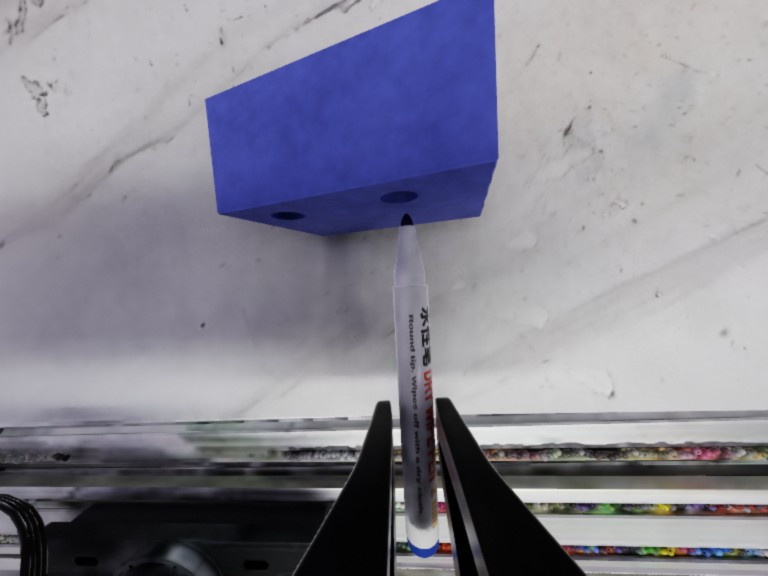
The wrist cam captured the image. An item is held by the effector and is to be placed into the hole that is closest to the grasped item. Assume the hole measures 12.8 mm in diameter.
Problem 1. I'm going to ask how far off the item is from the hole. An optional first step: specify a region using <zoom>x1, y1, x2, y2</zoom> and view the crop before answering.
<zoom>300, 120, 470, 290</zoom>
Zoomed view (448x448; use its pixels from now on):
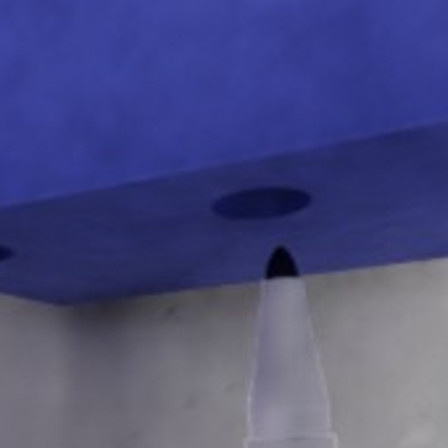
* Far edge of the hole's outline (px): (262, 219)
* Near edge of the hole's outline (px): (259, 188)
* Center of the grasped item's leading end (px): (280, 245)

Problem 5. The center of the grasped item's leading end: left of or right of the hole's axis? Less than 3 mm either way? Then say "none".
none
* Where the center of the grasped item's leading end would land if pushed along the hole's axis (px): (278, 222)

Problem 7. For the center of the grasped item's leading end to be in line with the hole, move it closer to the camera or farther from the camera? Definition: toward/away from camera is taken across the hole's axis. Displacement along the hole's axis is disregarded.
Closer
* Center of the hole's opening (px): (261, 204)
